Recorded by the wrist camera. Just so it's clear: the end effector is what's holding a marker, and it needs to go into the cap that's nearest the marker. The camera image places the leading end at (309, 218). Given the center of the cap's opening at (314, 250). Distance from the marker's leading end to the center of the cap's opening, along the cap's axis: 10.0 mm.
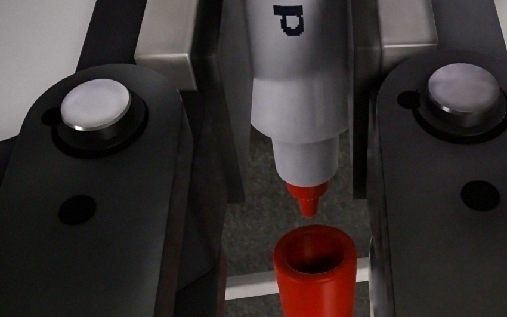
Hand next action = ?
Tilt the marker's back end 7° farther from the camera, pivoting on its leading end. Shift the marker 2.6 mm farther from the camera. Then push it straight in.

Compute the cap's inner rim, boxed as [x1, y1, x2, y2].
[284, 230, 345, 271]

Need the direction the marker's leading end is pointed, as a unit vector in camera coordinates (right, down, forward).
[0.04, 0.72, 0.70]

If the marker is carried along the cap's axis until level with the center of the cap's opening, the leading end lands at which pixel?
(312, 260)

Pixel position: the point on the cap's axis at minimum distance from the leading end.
(311, 208)
